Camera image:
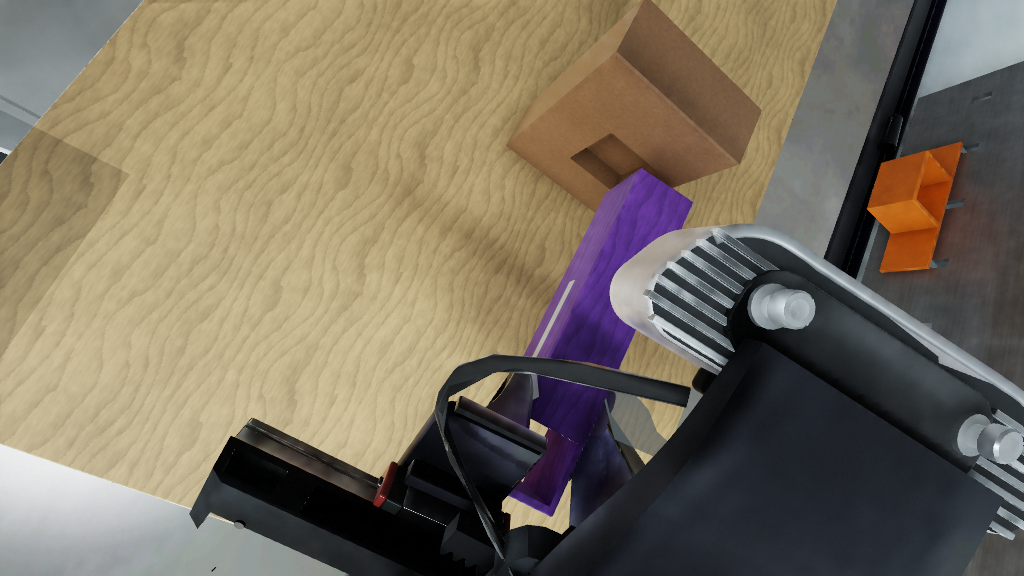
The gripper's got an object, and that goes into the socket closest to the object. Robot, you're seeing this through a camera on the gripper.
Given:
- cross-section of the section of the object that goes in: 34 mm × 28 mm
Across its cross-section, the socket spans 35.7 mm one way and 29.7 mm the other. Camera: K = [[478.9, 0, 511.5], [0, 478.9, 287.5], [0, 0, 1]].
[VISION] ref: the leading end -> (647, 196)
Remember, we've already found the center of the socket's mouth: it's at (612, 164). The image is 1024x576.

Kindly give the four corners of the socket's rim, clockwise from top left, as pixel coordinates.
(569, 157), (611, 132), (659, 172), (612, 191)
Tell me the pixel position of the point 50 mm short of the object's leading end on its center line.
(602, 291)
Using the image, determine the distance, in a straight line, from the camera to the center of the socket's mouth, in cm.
24.2 cm
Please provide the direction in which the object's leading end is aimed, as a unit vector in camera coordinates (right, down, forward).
[0.46, -0.86, 0.24]
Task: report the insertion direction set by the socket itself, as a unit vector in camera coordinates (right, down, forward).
[0.45, -0.86, 0.25]
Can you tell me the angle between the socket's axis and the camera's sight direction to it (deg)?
57.5°
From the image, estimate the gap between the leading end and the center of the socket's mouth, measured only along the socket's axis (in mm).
12 mm
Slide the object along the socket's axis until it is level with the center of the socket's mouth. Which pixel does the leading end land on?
(656, 176)
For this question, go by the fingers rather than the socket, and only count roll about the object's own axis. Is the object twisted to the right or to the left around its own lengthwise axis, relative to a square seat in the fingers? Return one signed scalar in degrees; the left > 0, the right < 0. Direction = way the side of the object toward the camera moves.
0.0
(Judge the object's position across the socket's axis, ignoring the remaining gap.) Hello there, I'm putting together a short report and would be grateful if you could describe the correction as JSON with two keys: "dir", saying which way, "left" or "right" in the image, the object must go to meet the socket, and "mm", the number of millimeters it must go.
{"dir": "left", "mm": 21}
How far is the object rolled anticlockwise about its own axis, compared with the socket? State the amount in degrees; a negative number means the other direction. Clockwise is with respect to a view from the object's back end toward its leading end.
9.2
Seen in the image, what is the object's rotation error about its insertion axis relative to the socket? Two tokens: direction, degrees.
anticlockwise 9.2
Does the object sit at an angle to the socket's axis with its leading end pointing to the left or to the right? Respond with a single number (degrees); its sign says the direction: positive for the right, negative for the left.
0.5
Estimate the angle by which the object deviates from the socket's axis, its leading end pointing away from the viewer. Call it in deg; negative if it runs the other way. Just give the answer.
-0.8
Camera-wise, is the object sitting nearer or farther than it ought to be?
nearer
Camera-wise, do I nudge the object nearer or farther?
farther
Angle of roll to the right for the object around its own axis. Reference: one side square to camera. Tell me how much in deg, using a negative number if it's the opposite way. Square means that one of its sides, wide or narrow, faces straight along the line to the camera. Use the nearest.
20.0
